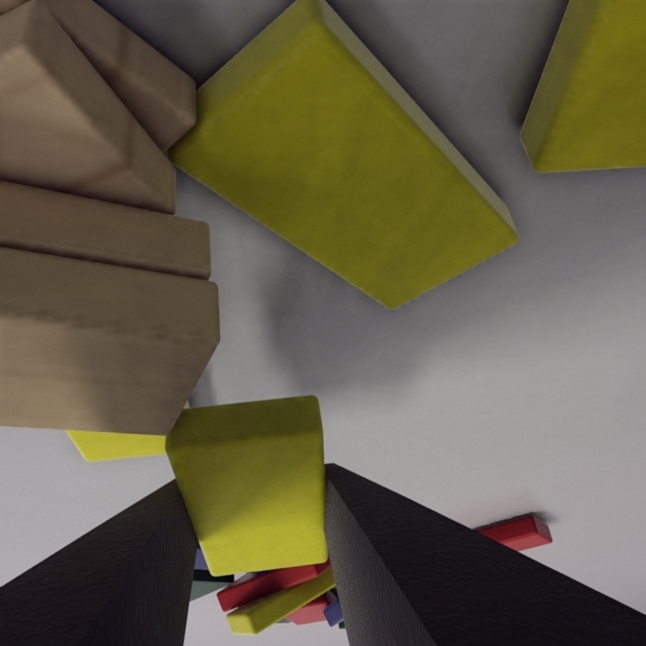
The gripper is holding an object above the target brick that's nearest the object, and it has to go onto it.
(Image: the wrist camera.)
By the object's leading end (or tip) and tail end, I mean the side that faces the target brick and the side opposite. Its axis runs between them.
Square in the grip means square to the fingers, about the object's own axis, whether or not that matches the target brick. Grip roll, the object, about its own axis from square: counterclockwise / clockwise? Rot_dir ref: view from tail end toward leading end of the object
Counterclockwise
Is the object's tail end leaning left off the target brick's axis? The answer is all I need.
Yes
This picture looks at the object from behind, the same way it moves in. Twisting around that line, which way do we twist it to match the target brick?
Clockwise.
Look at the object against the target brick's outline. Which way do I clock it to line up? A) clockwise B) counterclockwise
A
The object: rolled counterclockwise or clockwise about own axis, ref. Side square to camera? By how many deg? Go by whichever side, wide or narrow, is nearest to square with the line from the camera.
Counterclockwise, 4°
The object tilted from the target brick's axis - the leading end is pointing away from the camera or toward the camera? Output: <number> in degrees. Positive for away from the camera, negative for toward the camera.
+10
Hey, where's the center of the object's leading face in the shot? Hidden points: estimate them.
(256, 476)
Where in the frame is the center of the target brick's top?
(115, 411)
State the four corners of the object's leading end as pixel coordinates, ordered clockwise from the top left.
(165, 407), (318, 390), (324, 527), (210, 541)
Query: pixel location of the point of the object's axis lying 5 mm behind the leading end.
(258, 504)
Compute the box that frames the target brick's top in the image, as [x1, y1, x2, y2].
[6, 342, 192, 463]
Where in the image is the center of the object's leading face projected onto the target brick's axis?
(110, 490)
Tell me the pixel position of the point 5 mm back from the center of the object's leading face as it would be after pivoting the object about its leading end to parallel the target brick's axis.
(259, 506)
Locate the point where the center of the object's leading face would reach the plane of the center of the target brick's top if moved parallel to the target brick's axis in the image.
(251, 401)
